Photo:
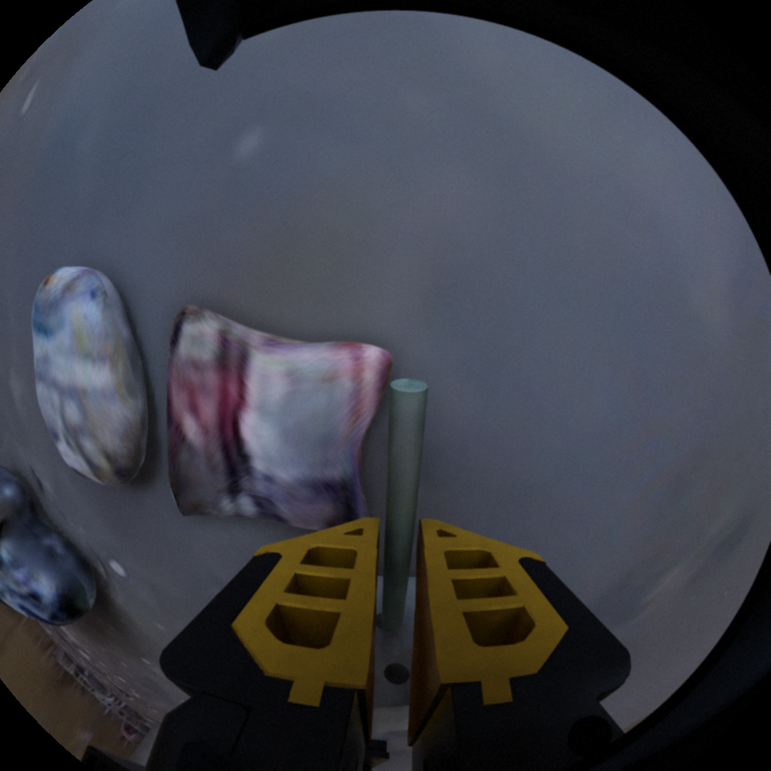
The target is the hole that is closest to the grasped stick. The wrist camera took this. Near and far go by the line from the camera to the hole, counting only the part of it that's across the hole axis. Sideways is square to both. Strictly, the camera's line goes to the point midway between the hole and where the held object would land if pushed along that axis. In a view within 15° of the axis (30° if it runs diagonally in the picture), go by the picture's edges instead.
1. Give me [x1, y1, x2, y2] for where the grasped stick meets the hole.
[330, 560, 440, 670]
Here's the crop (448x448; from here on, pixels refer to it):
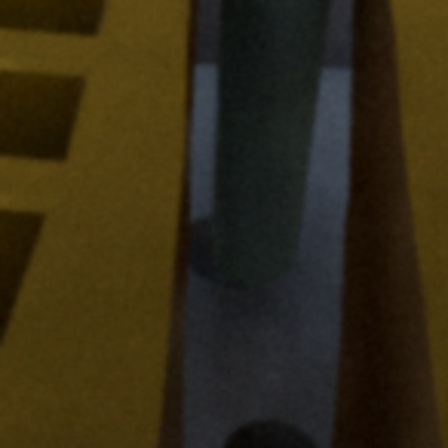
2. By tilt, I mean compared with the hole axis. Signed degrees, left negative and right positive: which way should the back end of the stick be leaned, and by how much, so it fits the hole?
+10°
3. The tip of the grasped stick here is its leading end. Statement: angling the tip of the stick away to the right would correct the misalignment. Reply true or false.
false
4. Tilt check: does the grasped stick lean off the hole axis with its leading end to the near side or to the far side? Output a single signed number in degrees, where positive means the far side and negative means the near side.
10
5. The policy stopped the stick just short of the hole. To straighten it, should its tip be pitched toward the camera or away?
Its tip should be pitched toward the camera.
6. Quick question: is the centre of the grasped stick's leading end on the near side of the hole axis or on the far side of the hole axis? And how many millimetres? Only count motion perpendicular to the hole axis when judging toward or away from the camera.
Near side, 6 mm
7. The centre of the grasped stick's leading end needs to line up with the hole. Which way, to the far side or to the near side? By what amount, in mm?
Far side, 6 mm
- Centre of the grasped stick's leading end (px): (254, 250)
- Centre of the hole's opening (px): (227, 251)
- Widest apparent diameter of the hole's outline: 94 px
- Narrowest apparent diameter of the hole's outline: 71 px
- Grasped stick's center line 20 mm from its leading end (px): (263, 143)
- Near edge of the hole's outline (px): (209, 283)
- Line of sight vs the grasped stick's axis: 28 degrees
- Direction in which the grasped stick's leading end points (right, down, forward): [-0.03, 0.93, 0.36]
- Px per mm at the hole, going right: 9.8
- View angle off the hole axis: 36 degrees
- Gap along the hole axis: 10 mm
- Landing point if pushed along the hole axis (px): (227, 298)
